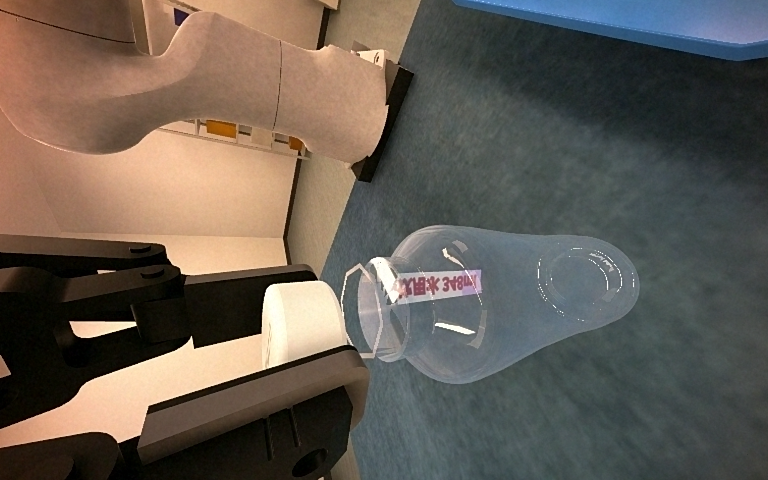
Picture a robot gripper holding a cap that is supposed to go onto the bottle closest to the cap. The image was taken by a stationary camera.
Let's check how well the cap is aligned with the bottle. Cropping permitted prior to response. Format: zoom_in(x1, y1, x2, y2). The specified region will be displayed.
zoom_in(180, 230, 400, 450)
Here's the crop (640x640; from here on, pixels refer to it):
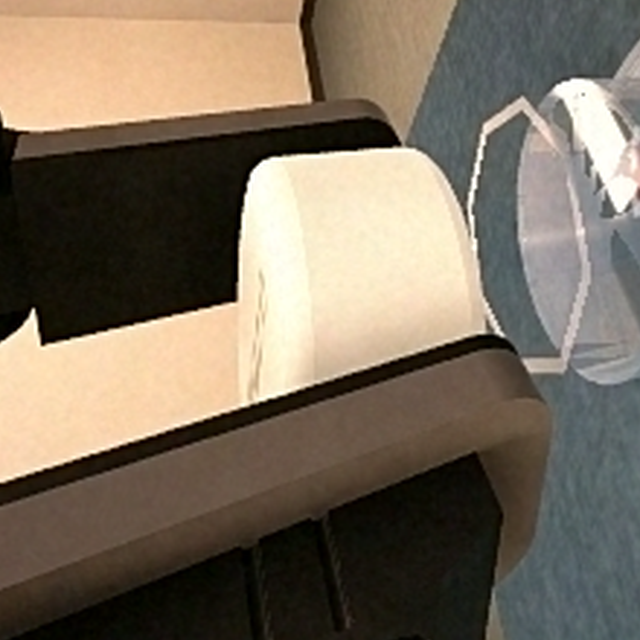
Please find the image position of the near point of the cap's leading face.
[490, 311]
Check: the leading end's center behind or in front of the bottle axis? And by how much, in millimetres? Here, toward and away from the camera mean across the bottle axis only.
5.8 mm behind
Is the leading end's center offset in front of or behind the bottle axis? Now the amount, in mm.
5.8 mm behind
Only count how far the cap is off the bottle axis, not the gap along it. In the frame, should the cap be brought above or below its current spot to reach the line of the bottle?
Above
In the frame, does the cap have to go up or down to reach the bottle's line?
It has to go up in the frame.
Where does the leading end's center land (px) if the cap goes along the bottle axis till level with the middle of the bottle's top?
[505, 299]
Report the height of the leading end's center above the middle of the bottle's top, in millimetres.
9.4
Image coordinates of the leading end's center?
[425, 315]
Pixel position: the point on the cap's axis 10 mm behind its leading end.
[328, 335]
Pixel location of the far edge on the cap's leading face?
[380, 317]
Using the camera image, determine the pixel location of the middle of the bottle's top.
[519, 234]
